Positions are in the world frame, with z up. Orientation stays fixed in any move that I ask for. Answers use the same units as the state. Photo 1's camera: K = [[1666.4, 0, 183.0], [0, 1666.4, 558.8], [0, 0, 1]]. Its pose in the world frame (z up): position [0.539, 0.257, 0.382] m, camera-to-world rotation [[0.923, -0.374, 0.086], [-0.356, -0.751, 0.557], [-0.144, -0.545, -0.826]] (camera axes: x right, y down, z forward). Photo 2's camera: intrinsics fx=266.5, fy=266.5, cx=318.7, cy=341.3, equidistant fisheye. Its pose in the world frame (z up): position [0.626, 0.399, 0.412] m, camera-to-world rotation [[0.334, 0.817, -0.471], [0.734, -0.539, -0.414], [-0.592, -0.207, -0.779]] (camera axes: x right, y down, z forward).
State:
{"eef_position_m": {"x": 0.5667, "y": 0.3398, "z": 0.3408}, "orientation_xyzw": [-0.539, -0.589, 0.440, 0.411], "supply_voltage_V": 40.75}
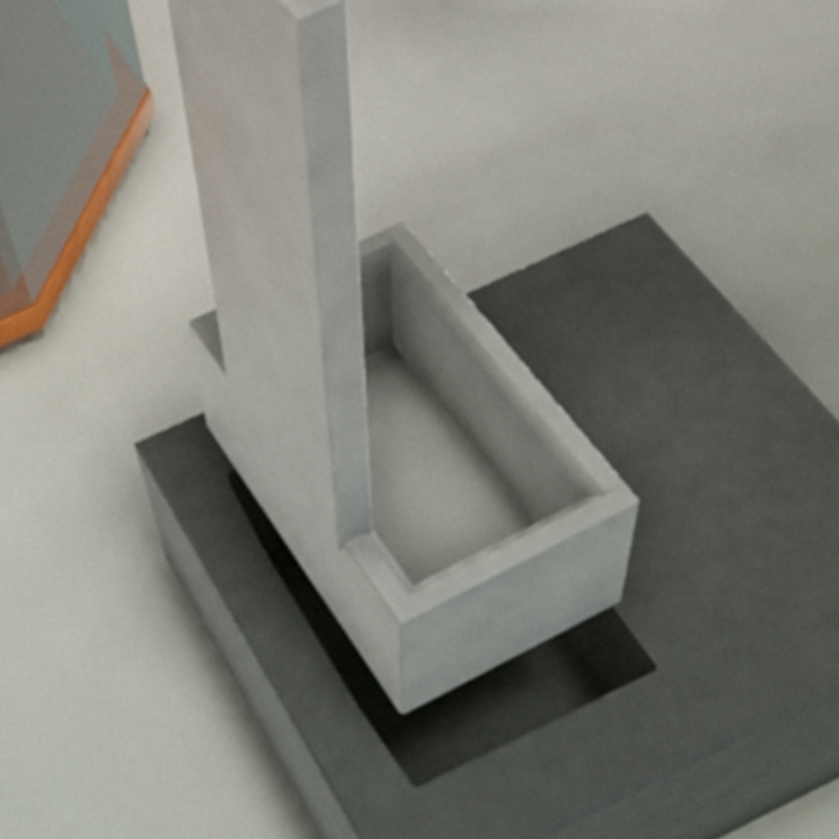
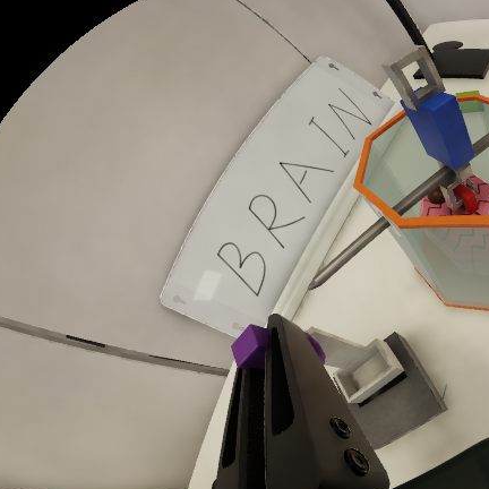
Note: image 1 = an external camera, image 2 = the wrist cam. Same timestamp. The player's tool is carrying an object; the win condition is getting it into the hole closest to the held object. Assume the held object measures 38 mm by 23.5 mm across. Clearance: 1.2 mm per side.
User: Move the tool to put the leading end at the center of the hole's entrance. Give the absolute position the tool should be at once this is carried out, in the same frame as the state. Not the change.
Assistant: {"x": 0.5675, "y": 0.3368, "z": 0.3341}
